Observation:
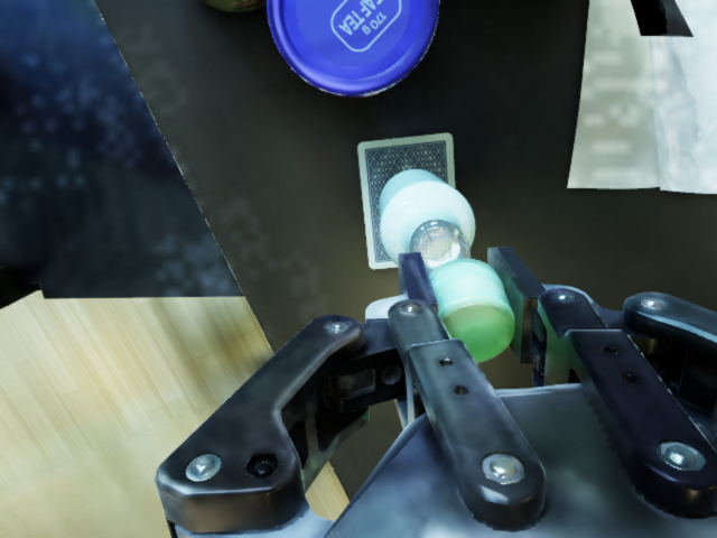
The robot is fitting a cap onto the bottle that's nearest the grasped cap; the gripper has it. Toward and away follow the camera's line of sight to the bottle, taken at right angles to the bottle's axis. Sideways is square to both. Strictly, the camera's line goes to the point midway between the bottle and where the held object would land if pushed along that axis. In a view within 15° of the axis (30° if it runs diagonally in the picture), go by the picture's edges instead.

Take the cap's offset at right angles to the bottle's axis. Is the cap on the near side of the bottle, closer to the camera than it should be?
No
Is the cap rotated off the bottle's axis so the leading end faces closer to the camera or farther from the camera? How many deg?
16 degrees closer
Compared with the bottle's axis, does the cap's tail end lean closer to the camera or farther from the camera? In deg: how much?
16 degrees farther
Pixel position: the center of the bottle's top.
[445, 262]
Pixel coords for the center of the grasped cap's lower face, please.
[460, 292]
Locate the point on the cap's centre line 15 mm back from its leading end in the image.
[469, 321]
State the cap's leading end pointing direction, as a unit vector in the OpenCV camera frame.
[-0.01, -0.53, 0.85]
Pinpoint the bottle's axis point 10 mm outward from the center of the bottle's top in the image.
[449, 269]
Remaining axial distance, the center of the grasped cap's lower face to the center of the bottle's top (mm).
32 mm
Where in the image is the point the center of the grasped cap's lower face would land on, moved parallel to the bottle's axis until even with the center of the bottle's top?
[446, 266]
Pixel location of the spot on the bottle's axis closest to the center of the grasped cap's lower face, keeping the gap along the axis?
[459, 287]
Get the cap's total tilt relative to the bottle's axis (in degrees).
17
